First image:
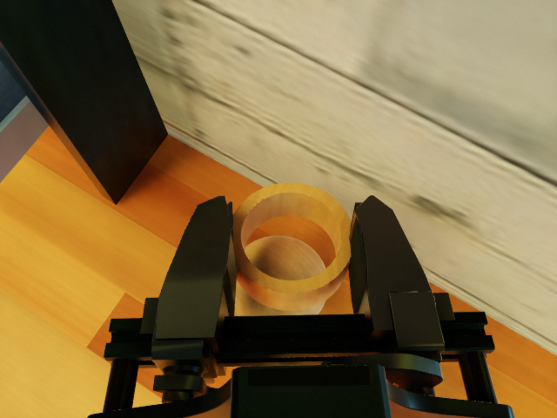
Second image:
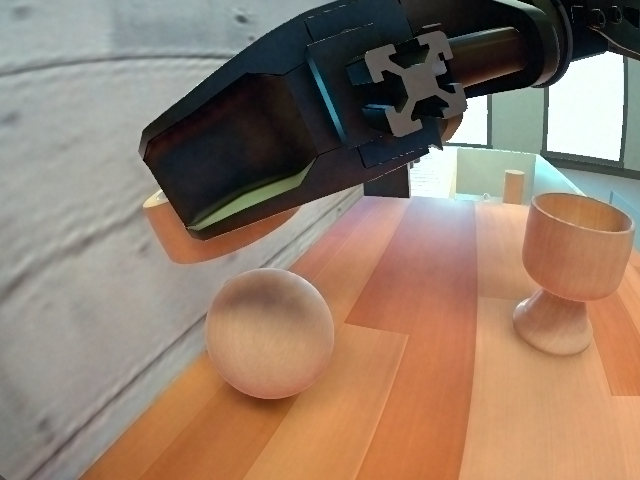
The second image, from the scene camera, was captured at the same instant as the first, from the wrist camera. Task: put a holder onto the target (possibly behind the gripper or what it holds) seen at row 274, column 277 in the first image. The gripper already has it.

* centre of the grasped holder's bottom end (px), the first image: x=289, y=255
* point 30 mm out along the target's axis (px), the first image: x=279, y=256
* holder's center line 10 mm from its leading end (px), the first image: x=290, y=241
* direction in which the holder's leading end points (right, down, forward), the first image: [0.00, 0.53, 0.85]
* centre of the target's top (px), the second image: x=256, y=278
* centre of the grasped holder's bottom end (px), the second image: x=234, y=221
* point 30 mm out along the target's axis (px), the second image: x=238, y=173
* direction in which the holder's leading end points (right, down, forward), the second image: [0.31, 0.85, 0.43]
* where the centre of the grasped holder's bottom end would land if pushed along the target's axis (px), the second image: x=245, y=272
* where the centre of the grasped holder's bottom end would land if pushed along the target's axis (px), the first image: x=288, y=264
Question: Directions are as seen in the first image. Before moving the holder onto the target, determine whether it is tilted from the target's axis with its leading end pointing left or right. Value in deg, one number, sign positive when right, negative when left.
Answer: 1
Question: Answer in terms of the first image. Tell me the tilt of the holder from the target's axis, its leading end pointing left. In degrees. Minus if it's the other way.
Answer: -1
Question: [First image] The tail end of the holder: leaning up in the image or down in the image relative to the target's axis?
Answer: up
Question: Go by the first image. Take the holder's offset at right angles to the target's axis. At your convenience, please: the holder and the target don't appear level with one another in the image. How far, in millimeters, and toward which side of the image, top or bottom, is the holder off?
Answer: Toward the top, 3.7 mm
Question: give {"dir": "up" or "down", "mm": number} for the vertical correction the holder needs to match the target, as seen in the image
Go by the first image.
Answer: {"dir": "down", "mm": 3.7}
